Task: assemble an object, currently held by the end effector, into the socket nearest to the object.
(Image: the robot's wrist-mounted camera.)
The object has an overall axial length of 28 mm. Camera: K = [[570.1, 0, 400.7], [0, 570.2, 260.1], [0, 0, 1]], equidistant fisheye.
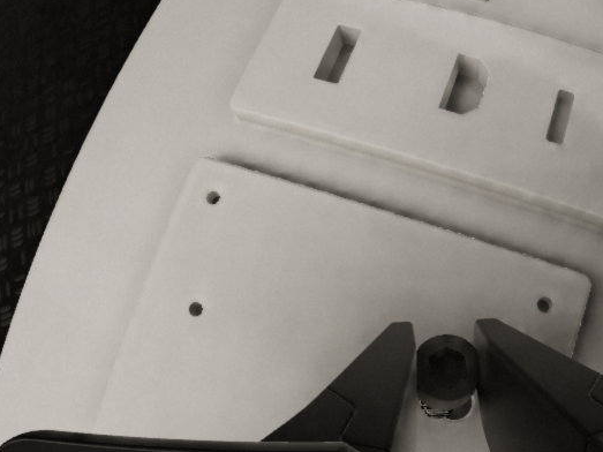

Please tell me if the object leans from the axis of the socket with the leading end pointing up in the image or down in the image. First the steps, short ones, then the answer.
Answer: Leading end at x=436, y=401
20 mm back along its center line: x=443, y=378
If it were straight, that would be at x=437, y=403
The difference has a component of 24.6 px up in the image
At about 5.14 px/mm, that's 24.6 / 5.14 = 4.8 mm
Its tail end leans asin(4.8 / 20) = 14° that way, so its leading end points down in the image
So: down
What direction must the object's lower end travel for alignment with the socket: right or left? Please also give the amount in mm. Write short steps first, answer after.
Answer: Leading end at x=436, y=401, socket at x=455, y=403
Gap along the axis ≈ 4.9 mm
Pushed straight in, it lands at x=436, y=400
Its miss has a component of 18.8 px left
Scale that way ≈ 4.25 px/mm
Offset = 18.8 / 4.25 = 4.4 mm
So: 4.4 mm right
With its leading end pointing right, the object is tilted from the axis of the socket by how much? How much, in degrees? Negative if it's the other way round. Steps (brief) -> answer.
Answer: Leading end at x=436, y=401
20 mm back along its center line: x=443, y=378
If it were straight, that would be at x=437, y=403
The difference has a component of 6.9 px right
At about 5.18 px/mm, that's 6.9 / 5.18 = 1.3 mm
Its tail end leans asin(1.3 / 20) = 4° that way, so its leading end points left
So: -4
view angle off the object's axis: 13°
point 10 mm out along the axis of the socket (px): x=457, y=404
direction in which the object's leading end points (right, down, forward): [-0.01, 0.45, 0.89]
